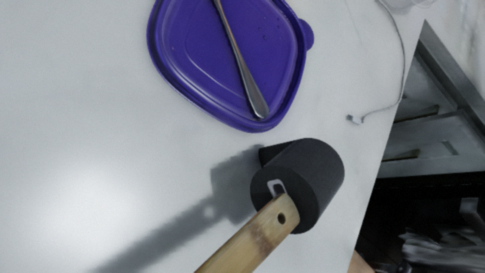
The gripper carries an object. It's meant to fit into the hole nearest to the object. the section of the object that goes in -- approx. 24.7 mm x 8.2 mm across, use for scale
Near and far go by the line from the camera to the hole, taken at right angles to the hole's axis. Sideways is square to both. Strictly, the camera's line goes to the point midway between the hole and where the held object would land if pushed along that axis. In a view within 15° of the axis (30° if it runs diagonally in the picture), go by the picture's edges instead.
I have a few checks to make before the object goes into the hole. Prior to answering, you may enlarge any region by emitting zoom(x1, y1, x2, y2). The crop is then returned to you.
zoom(210, 133, 350, 273)
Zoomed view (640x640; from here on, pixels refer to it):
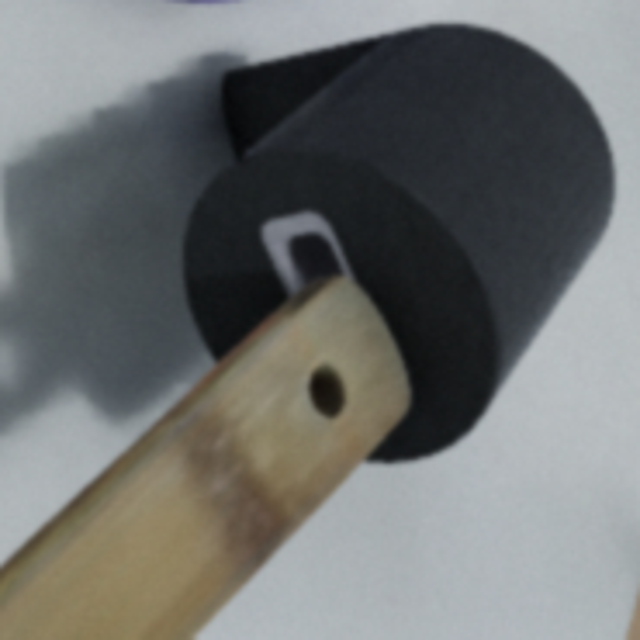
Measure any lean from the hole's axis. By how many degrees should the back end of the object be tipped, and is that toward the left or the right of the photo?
4°, toward the right.
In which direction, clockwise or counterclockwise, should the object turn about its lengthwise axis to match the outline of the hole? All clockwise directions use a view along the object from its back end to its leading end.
clockwise
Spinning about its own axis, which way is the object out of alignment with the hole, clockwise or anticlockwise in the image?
It's out anticlockwise.
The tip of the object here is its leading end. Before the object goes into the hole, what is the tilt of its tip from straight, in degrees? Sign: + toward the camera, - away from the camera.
+6°
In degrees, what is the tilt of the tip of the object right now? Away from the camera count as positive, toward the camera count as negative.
-6°
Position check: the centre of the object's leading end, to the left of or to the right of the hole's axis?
right
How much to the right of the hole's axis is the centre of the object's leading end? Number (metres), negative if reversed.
0.0070
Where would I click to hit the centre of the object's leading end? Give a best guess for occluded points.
(373, 330)
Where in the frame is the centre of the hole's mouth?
(331, 310)
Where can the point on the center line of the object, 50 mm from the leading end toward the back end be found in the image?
(184, 514)
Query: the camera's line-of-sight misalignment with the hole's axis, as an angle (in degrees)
40°
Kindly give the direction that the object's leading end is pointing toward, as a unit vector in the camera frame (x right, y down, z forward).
[0.62, -0.35, 0.70]
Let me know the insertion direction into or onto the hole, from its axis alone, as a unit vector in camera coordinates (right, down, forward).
[0.53, -0.32, 0.78]
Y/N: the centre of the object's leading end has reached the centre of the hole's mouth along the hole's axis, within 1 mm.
yes
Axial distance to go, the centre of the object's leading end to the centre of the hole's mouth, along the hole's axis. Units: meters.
0.0006 m
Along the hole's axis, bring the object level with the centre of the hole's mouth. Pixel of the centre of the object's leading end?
(375, 328)
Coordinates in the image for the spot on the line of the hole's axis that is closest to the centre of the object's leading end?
(329, 312)
